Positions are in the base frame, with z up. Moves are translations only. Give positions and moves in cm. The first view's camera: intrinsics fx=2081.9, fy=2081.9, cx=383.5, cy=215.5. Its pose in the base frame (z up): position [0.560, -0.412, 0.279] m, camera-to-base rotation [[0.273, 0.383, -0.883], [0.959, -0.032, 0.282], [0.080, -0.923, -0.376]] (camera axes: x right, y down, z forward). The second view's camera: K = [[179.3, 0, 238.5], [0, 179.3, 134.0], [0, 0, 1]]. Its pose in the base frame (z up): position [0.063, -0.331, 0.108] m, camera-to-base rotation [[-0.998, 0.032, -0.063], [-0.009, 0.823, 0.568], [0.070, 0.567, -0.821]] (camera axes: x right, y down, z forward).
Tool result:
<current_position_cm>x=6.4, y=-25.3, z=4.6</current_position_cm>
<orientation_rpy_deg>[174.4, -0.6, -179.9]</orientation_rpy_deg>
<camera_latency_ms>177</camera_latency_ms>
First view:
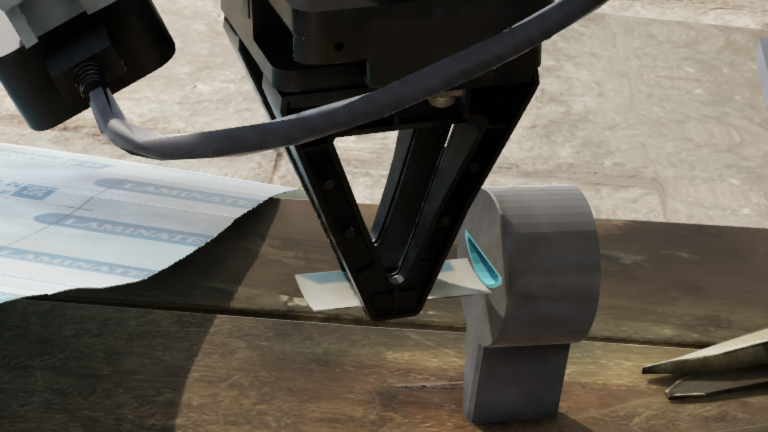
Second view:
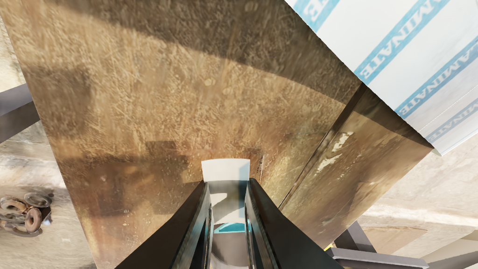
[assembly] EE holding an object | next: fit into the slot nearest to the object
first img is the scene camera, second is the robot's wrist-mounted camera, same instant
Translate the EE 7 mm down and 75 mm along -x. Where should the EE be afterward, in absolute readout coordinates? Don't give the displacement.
x=-1.1, y=-25.3, z=3.9
